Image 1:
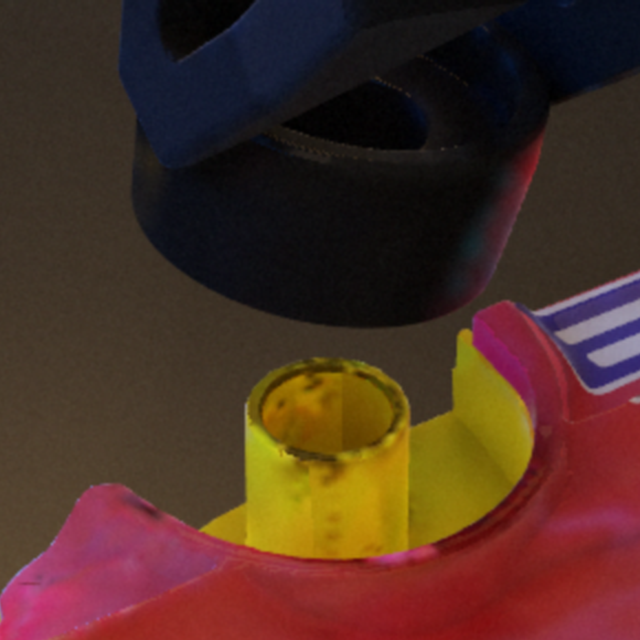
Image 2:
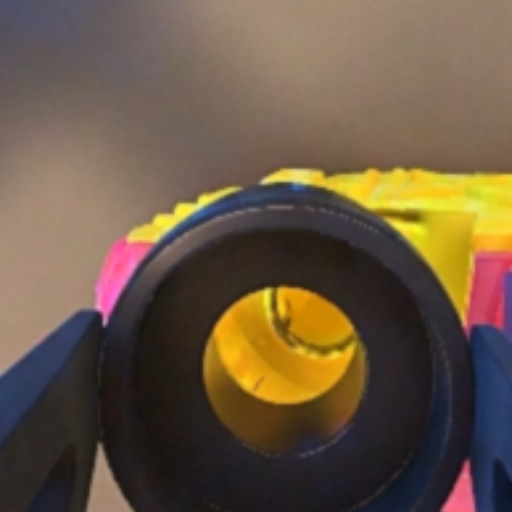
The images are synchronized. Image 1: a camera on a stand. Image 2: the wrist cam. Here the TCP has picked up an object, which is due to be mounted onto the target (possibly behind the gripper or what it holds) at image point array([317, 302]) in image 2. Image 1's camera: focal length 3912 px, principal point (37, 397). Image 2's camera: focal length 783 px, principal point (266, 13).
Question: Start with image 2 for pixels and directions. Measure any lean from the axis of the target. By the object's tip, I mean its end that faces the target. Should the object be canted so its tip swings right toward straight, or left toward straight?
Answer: Right
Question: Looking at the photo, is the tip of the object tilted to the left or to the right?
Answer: To the left.
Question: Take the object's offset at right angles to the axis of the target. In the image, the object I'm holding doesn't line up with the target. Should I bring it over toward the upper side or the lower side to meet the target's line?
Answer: lower
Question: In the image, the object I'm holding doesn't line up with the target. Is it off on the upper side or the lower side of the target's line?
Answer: upper
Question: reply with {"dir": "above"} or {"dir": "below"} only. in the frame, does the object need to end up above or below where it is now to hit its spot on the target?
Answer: {"dir": "below"}
